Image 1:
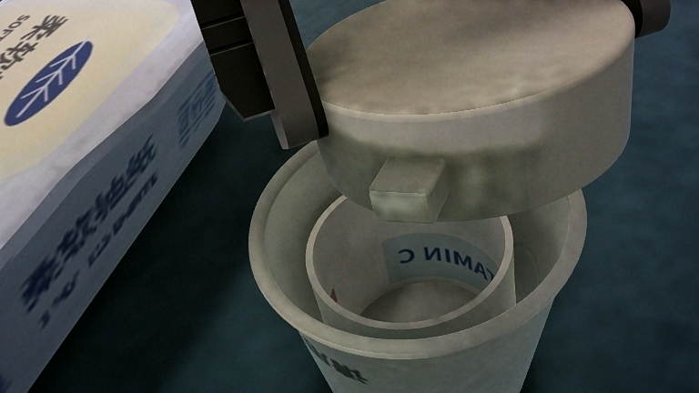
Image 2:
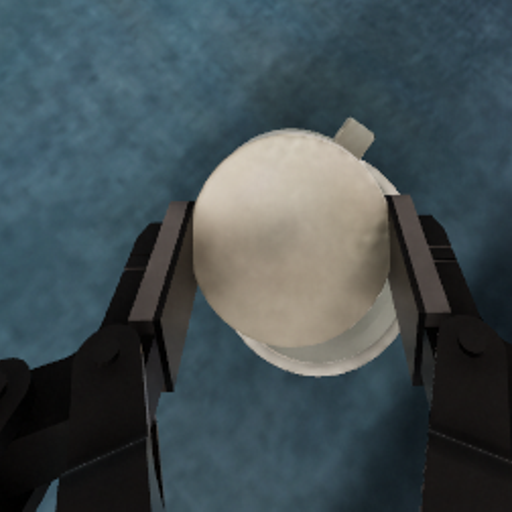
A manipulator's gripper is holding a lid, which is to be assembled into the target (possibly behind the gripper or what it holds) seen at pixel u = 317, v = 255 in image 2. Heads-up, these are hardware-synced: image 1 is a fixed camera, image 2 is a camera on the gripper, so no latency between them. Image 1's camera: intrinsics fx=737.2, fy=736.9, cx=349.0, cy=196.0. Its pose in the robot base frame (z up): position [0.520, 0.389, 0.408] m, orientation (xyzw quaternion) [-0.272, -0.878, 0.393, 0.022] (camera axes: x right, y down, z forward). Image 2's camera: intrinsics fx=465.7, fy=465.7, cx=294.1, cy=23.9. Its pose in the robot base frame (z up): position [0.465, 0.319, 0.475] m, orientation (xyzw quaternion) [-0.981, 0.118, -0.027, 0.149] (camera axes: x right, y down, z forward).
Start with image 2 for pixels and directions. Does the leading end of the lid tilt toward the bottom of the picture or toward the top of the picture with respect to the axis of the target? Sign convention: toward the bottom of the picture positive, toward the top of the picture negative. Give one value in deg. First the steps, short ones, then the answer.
Leading end at (292, 217)
10 mm back along its center line: (291, 228)
If it were straight, that would be at (292, 220)
The difference has a component of 7.6 px toward the bottom of the picture
At about 3.81 px/mm, that's 7.6 / 3.81 = 2.0 mm
Its back end leans asin(2.0 / 10) = 12° that way, so its leading end points toward the top of the picture
=> -12

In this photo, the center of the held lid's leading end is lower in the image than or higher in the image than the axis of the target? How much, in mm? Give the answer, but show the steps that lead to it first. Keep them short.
Leading end at (292, 217), target at (317, 255)
Gap along the axis ≈ 28.9 mm
Pushed straight in, it lands at (291, 209)
Its miss has a component of 45.9 px toward the top of the picture
Scale that way ≈ 3.03 px/mm
Offset = 45.9 / 3.03 = 15.1 mm
=> 15.1 mm higher

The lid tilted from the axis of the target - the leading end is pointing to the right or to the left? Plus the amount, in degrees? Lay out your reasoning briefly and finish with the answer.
Leading end at (292, 217)
10 mm back along its center line: (291, 228)
If it were straight, that would be at (292, 220)
The difference has a component of 0.9 px to the left
At about 3.52 px/mm, that's 0.9 / 3.52 = 0.3 mm
Its back end leans asin(0.3 / 10) = 2° that way, so its leading end points to the right
=> 2 deg right
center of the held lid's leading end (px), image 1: (470, 134)
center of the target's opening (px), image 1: (410, 208)
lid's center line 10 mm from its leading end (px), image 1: (463, 83)
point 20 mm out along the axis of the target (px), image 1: (398, 139)
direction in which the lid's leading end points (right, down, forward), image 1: [0.20, 0.82, 0.53]
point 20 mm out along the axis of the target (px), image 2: (322, 266)
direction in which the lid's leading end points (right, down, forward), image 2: [0.01, 0.10, 0.99]
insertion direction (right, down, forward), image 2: [-0.02, 0.30, 0.95]
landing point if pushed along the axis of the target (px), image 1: (479, 241)
